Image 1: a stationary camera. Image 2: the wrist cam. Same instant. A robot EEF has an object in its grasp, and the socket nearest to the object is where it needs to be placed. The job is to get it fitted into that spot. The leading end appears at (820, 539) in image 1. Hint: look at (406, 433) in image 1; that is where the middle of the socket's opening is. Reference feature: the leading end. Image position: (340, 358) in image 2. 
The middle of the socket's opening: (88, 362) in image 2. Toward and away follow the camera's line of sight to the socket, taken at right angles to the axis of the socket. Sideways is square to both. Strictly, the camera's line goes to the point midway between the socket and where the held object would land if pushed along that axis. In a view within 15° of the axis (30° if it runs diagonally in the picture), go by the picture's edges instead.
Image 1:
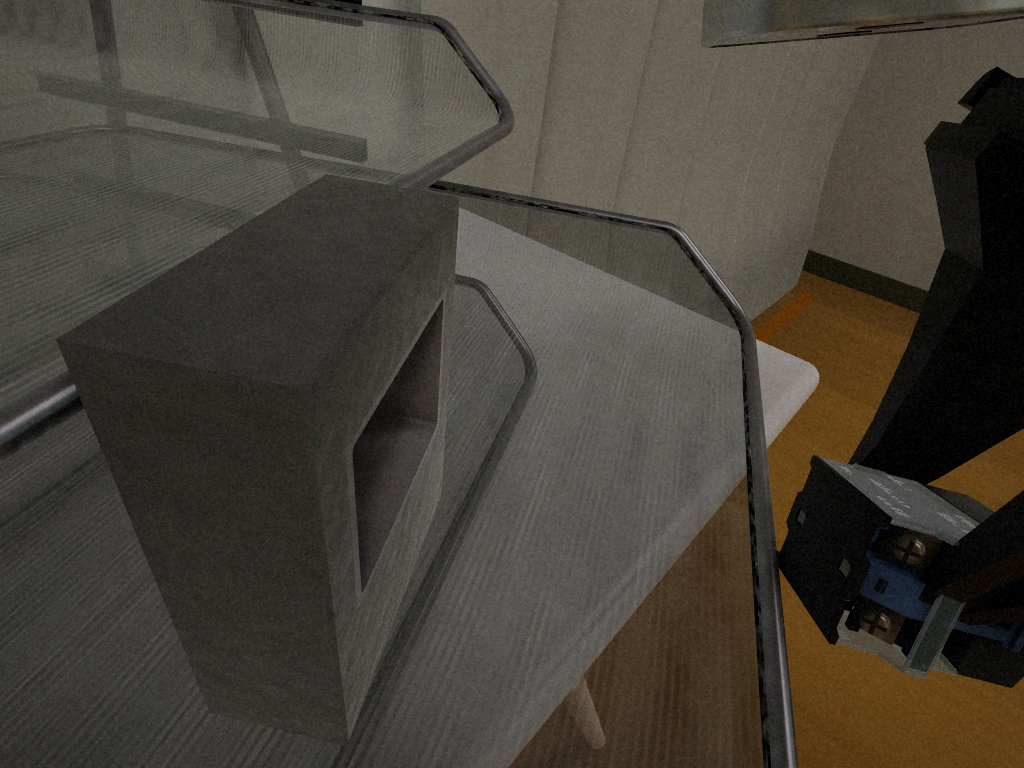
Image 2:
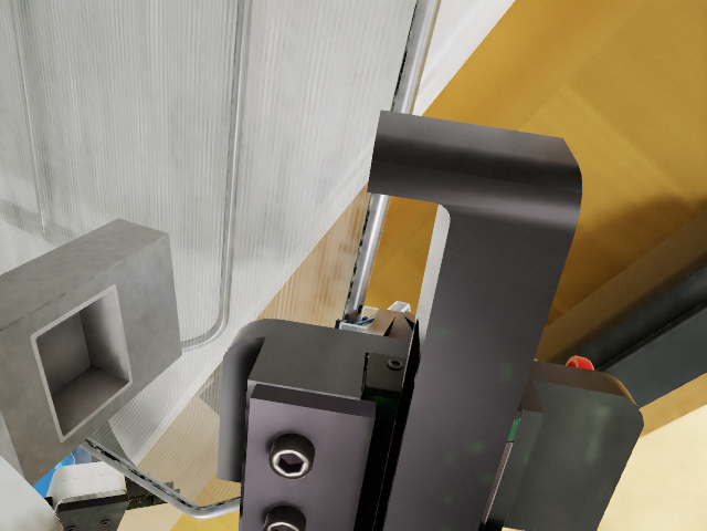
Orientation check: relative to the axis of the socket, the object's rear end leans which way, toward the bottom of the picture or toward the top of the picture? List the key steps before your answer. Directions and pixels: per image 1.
Leading end at (820, 539)
20 mm back along its center line: (912, 563)
If it were straight, that would be at (916, 559)
The difference has a component of 4.6 px toward the bottom of the picture
At about 4.8 px/mm, that's 4.6 / 4.8 = 1.0 mm
Its rear end leans asin(1.0 / 20) = 3° that way, so its leading end points toward the top of the picture
So: down
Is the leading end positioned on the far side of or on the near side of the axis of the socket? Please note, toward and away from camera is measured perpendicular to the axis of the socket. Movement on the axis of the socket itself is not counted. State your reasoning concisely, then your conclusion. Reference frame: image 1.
Image 1: leading end at (820, 539), socket at (406, 433)
Image 2: leading end at (340, 358), socket at (88, 362)
Let g be the gap along the axis, d the offset away from image 1's camera, and s the offset downward in image 1
s ≈ 3.8 mm
In image 1 it looks 90.3 mm out along the axis: 0.97 g + 0.23 d = 90.3
In image 2 it looks -30.3 mm across the axis (down is positive): -0.99 d - 0.15 s = -30.3
Solving: g = 86.0 mm, d = 30.0 mm
So: far side
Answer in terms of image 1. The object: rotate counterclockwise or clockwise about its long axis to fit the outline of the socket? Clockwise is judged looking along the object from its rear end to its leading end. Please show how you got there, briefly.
Across its leading end, its midline runs from (796, 595) to (844, 481)
Matched to the socket, that would run from (789, 578) to (854, 496)
So it's rolled about 21° clockwise
So: counterclockwise
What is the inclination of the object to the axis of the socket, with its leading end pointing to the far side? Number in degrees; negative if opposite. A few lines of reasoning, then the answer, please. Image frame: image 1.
Leading end at (820, 539)
20 mm back along its center line: (912, 563)
If it were straight, that would be at (916, 559)
The difference has a component of 3.2 px to the far side
At about 3.15 px/mm, that's 3.2 / 3.15 = 1.0 mm
Its rear end leans asin(1.0 / 20) = 3° that way, so its leading end points to the near side
So: -3
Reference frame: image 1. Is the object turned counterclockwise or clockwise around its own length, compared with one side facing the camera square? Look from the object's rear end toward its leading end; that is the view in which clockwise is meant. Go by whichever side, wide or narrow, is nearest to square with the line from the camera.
counterclockwise
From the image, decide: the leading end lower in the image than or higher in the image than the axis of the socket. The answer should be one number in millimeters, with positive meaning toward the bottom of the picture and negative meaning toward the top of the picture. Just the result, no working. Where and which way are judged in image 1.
+3.8
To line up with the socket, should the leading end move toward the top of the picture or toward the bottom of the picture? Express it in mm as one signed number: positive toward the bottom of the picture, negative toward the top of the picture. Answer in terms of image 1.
-3.8
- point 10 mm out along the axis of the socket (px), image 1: (462, 445)
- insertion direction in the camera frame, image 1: [-0.98, -0.19, 0.07]
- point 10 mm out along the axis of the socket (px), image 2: (110, 371)
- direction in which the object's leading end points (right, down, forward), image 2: [-0.94, -0.22, 0.24]
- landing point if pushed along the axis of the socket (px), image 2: (130, 286)
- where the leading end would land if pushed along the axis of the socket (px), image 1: (432, 459)
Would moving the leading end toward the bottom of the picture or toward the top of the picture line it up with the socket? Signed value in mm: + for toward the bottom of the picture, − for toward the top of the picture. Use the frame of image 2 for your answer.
+30.2
